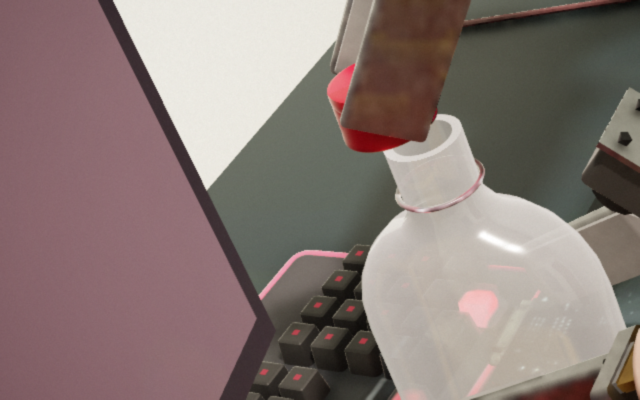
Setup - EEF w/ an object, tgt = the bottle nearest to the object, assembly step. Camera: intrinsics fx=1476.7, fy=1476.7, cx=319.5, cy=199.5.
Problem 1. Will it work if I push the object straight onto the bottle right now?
Not yet. Shift the object 7.5 mm to the right and 11.1 mm toward the viewer. Then guide it straight on.
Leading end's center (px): [390, 124]
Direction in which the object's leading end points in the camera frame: [0.34, 0.81, 0.48]
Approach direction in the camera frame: [0.35, 0.80, 0.49]
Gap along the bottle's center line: 2.2 mm
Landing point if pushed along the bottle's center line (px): [392, 130]
